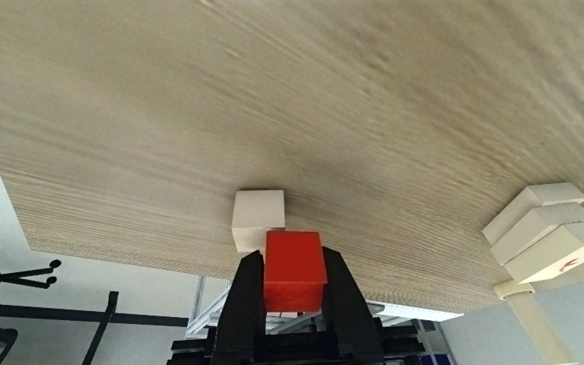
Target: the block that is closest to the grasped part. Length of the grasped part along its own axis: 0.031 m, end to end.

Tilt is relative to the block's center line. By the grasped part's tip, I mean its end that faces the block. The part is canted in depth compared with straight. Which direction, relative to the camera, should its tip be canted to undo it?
Toward the camera

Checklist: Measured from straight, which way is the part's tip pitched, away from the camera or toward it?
The tip is pitched 11° away from the camera.

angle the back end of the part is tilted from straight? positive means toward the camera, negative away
+11°

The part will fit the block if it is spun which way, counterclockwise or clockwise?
counterclockwise

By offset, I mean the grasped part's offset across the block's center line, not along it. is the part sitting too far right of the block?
yes

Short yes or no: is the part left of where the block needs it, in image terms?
No

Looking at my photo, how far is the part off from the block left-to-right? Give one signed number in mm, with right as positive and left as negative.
+18.3 mm
